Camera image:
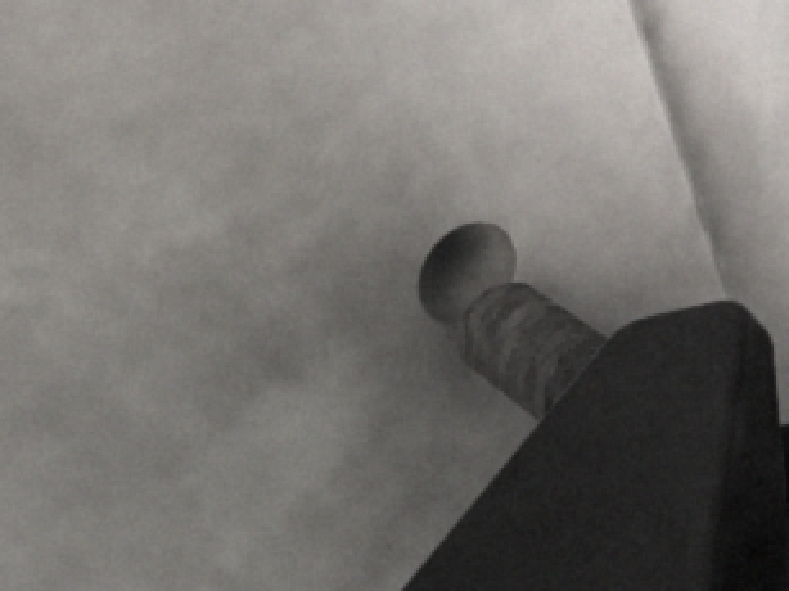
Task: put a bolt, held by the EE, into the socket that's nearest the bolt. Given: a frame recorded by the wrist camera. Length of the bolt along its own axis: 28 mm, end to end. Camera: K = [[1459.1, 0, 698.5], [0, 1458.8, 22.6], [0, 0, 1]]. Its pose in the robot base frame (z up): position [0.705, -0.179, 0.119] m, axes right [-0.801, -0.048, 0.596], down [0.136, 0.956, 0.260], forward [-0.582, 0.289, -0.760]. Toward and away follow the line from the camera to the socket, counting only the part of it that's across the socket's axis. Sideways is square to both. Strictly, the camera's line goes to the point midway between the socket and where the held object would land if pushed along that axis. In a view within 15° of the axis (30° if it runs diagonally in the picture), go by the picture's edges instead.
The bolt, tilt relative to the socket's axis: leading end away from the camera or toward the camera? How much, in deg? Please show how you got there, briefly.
If it were straight, the bolt would be seen about 40° from end-on
It's seen about 41° from end-on
Its rear end leans 41 - 40 = 1° away from the camera, so its leading end points toward the camera
Answer: Toward, 1°
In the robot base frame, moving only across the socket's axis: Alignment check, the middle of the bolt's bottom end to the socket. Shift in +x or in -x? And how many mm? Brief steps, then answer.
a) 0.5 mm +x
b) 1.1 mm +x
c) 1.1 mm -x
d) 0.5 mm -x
Move down in the image ≈ -1.6 mm, along [0.74, 0.68, 0.00]
Move away from the camera ≈ -3.3 mm, along [-0.68, 0.74, 0.00]
x: -1.6 × 0.74 + -3.3 × -0.68 = 1.1 mm
Answer: b
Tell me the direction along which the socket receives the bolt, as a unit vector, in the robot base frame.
[0.00, 0.00, -1.00]
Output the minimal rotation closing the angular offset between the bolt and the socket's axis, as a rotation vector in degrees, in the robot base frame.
[-1, 2, 0]
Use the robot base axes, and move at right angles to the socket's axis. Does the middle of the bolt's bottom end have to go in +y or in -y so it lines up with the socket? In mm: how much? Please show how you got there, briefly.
Move down in the image ≈ -1.6 mm, along [0.74, 0.68, 0.00]
Move away from the camera ≈ -3.3 mm, along [-0.68, 0.74, 0.00]
y: -1.6 × 0.68 + -3.3 × 0.74 = -3.5 mm
Answer: -y, 3.5 mm
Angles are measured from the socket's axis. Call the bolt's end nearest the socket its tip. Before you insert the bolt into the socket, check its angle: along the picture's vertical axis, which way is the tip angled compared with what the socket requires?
Down
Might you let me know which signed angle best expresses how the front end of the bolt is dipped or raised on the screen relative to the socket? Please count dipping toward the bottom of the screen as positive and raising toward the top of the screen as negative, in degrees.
+3°
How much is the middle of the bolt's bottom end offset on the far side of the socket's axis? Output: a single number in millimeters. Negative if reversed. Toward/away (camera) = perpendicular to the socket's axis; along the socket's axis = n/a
3.3
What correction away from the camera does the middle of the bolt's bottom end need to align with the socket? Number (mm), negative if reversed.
-3.3
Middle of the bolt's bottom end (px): (499, 325)
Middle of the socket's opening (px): (469, 274)
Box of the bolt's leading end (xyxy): [457, 279, 540, 371]
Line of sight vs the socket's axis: 38°
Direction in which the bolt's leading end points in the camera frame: [-0.63, -0.23, 0.74]
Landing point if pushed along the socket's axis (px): (480, 309)
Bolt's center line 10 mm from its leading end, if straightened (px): (562, 378)
